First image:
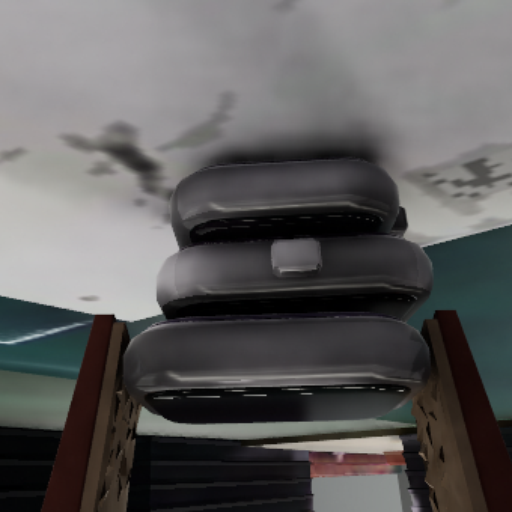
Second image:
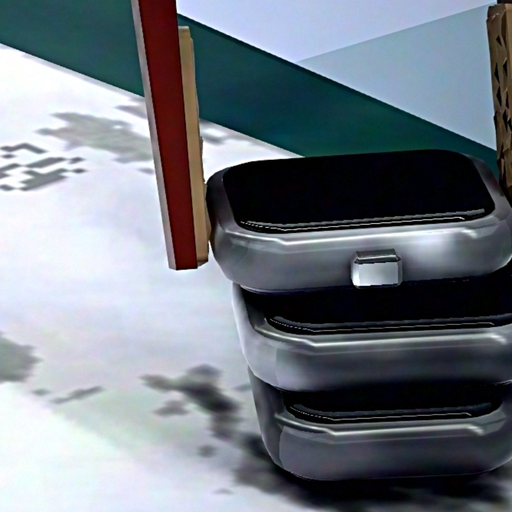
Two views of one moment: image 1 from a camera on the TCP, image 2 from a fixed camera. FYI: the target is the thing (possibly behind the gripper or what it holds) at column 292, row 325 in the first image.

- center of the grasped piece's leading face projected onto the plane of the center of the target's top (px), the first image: (271, 321)
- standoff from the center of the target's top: 1.8 mm
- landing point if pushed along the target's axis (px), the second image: (358, 273)
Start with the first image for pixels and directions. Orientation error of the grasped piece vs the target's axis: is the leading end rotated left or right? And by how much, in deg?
right, 1.1°
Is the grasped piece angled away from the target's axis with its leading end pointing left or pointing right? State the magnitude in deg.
right, 1.1°
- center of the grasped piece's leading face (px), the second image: (358, 263)
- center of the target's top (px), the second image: (386, 283)
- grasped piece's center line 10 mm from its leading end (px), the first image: (275, 386)
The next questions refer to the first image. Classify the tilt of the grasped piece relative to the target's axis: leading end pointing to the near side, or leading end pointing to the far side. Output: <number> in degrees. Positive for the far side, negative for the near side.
2.4
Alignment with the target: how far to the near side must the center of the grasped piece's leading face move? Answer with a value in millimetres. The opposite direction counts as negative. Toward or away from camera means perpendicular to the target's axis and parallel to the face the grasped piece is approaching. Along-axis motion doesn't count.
-5.0
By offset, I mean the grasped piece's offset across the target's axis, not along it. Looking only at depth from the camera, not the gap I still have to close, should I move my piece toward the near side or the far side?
Toward the far side.
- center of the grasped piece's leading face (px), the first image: (272, 330)
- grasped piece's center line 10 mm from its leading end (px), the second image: (356, 208)
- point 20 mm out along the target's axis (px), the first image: (302, 436)
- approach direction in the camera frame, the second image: [0.03, 0.93, 0.37]
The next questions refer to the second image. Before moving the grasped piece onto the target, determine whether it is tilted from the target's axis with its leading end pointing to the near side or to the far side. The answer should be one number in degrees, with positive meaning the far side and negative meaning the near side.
-2.2
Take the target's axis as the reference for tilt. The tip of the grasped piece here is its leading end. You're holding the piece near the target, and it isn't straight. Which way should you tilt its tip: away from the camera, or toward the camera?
away
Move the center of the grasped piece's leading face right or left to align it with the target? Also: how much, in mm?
right, 4.8 mm
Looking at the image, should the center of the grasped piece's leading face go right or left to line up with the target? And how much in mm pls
right, 4.8 mm
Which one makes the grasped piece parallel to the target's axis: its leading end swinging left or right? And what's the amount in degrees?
left, 1.5°
